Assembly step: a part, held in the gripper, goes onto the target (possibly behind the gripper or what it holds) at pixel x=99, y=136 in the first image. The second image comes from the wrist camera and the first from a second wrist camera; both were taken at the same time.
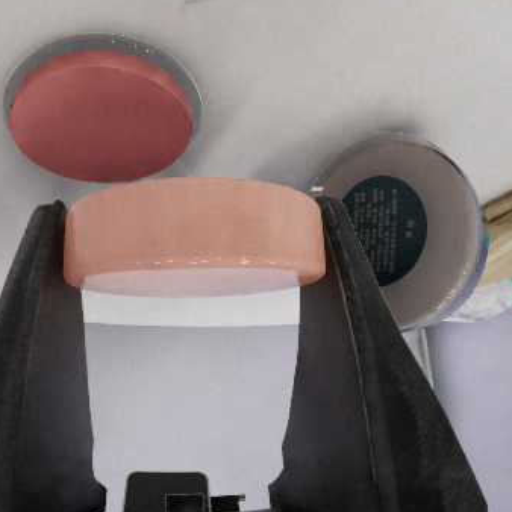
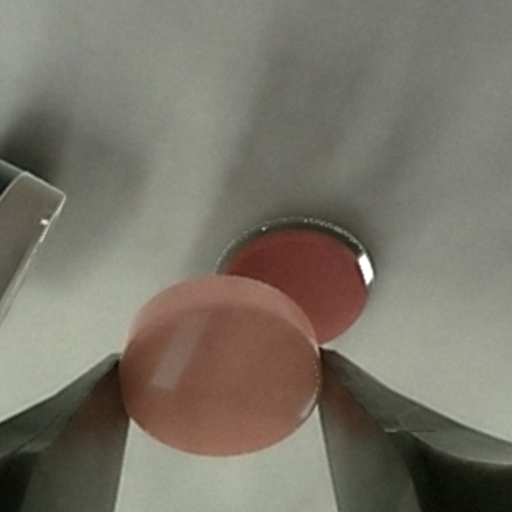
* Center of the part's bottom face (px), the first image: (193, 226)
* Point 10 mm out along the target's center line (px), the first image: (96, 169)
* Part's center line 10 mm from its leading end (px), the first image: (194, 271)
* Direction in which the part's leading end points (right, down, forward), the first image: [-0.01, -0.94, 0.34]
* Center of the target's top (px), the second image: (293, 301)
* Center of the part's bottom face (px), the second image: (221, 357)
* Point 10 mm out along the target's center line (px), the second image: (295, 322)
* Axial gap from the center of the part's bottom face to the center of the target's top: 26.1 mm
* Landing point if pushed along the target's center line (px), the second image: (224, 299)
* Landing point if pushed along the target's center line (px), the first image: (186, 133)
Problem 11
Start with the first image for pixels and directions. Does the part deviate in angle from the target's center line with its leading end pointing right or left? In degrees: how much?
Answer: Right, 1 degree
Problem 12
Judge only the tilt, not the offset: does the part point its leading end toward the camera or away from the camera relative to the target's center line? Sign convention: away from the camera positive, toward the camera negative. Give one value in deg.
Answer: -8
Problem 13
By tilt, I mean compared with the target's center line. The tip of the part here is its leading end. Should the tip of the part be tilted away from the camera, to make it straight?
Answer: Yes
